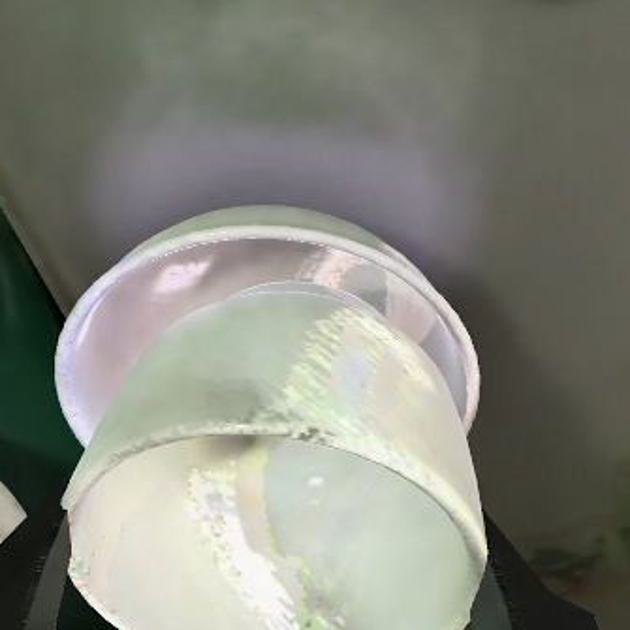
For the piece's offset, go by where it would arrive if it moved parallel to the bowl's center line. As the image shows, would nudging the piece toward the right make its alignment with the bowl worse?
Yes
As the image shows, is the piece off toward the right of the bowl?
Yes
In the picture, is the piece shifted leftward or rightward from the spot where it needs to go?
It's shifted rightward.
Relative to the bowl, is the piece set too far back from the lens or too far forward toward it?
Too far forward toward the lens, 15 mm.
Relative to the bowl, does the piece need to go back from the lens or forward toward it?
Back from the lens, 15 mm.
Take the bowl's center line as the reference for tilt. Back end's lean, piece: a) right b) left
b
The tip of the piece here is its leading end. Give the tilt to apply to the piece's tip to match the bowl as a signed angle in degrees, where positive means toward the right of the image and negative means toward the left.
-4.2°
